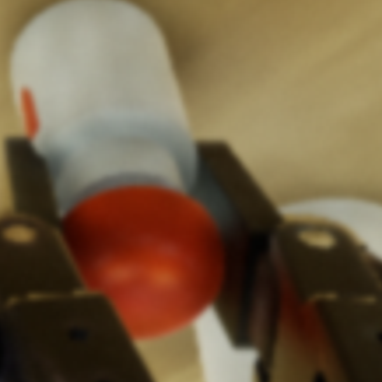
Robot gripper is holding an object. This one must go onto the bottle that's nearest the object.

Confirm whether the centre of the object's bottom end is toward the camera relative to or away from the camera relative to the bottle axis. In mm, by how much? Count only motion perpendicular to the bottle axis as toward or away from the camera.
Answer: 3 mm away
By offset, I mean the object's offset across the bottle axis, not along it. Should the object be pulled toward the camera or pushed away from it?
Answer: pulled
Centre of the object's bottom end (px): (131, 249)
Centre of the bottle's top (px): (126, 220)
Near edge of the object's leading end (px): (115, 186)
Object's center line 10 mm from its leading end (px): (141, 294)
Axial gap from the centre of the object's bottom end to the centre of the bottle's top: 4 mm
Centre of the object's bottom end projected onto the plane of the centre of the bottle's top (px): (127, 233)
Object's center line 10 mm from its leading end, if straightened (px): (142, 294)
